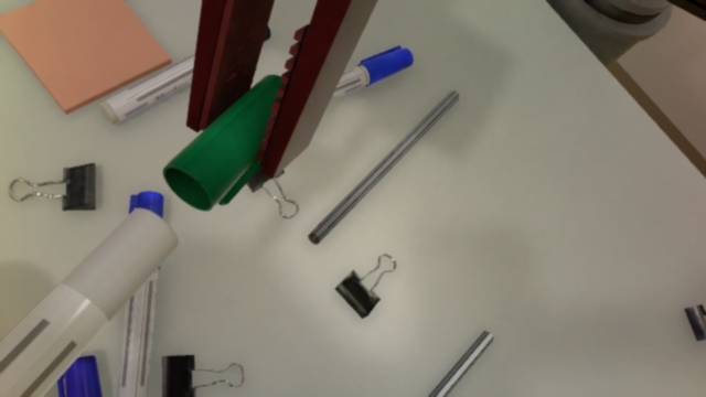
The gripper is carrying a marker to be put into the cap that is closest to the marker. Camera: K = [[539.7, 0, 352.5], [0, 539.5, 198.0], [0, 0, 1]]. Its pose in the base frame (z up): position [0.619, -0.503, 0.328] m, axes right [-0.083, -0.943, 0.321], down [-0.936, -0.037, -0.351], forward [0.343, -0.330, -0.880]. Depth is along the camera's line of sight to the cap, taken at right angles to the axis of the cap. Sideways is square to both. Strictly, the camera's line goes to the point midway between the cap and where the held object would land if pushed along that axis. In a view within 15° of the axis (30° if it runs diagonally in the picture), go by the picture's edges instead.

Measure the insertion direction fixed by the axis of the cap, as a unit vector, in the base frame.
[0.79, -0.61, -0.10]
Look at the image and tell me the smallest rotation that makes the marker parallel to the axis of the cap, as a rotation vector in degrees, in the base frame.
[-1, -1, 0]
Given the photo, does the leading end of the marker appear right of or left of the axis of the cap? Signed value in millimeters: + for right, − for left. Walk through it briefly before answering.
Leading end at (157, 226), cap at (187, 189)
Gap along the axis ≈ 13.2 mm
Pushed straight in, it lands at (192, 189)
Its miss has a component of 4.3 px right
Scale that way ≈ 3.99 px/mm
Offset = 4.3 / 3.99 = 1.1 mm
=> 1.1
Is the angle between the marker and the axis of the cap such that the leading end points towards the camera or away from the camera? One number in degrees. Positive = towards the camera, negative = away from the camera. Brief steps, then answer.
Leading end at (157, 226)
30 mm back along its center line: (61, 326)
If it were straight, that would be at (61, 326)
The difference has a component of 0.4 px towards the camera
At about 0.64 px/mm, that's 0.4 / 0.64 = 0.6 mm
Its tail end leans asin(0.6 / 30) = 1° that way, so its leading end points away from the camera
=> -1
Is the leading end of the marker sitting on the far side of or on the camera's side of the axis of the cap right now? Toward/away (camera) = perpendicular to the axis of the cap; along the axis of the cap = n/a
camera's side
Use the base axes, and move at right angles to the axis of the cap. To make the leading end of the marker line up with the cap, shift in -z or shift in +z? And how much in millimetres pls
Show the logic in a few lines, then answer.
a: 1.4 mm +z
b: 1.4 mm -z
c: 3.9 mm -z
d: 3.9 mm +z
Move right ≈ -1.1 mm, along [-0.62, -0.76, -0.21]
Move away from the camera ≈ 1.7 mm, along [0.05, 0.22, -0.97]
z: -1.1 × -0.21 + 1.7 × -0.97 = -1.4 mm
=> b
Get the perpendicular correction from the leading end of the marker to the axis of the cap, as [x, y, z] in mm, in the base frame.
[0.8, 1.2, -1.4]
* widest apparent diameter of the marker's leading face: 57 px
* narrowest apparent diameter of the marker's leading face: 20 px
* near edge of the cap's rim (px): (195, 180)
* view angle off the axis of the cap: 66°
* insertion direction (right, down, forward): [0.48, -0.68, 0.56]
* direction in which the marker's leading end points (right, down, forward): [0.47, -0.67, 0.57]
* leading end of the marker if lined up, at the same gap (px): (152, 225)
